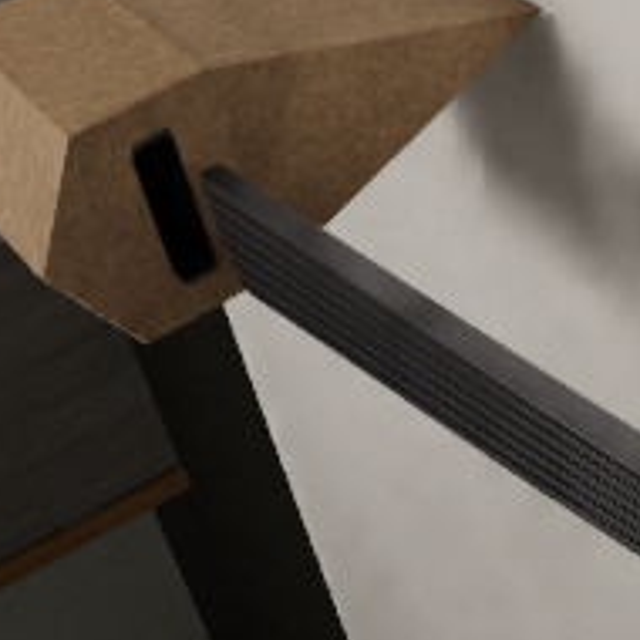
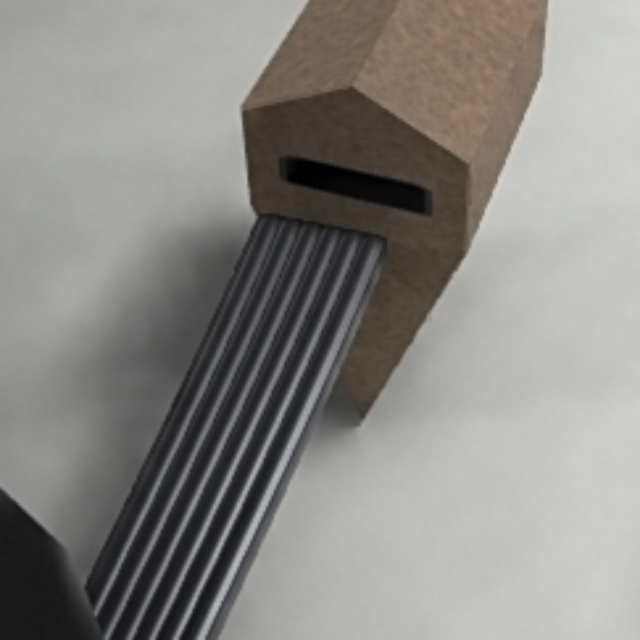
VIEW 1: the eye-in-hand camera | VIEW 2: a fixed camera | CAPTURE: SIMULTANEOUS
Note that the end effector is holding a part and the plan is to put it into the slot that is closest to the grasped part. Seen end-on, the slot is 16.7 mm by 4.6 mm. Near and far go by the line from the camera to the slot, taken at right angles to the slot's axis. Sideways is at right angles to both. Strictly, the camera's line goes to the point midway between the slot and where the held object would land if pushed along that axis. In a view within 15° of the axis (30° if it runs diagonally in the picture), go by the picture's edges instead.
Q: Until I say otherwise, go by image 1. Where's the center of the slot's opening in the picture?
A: (174, 210)
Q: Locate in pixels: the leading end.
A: (226, 225)
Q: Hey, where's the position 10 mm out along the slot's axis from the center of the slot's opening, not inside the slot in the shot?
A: (218, 249)
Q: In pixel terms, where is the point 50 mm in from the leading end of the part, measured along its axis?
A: (532, 428)
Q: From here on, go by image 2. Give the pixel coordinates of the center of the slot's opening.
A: (355, 184)
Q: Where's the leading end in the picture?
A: (326, 225)
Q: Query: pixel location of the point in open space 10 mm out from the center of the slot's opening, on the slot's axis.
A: (322, 247)
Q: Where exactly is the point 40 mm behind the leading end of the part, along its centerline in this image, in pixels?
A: (179, 542)
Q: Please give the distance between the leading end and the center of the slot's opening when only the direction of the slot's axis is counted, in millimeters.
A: 4 mm
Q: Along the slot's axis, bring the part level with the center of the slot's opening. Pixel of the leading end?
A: (339, 201)
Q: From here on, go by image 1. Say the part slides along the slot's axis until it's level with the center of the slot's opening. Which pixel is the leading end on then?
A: (209, 210)
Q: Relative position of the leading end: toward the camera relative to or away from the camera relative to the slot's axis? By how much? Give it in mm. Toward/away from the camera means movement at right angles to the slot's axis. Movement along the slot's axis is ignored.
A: Away, 3 mm
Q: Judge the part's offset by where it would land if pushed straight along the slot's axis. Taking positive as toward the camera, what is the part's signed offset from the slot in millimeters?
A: -3 mm
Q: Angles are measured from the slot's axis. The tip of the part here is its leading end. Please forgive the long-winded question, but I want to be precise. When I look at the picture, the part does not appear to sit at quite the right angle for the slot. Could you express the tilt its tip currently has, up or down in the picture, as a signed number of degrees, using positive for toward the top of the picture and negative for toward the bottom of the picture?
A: -4°
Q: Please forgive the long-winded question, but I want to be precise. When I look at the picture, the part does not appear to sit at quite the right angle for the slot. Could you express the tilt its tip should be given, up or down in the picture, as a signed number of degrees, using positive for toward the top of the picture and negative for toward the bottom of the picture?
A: +4°
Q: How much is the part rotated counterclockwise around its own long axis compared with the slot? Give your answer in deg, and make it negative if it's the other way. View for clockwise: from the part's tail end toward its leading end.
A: 2
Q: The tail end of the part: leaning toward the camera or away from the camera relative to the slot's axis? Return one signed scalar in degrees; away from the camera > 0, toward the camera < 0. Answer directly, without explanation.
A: 1
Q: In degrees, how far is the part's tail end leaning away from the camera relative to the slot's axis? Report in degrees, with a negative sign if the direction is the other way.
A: 1
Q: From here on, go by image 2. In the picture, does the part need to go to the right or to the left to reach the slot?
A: It needs to go to the right.
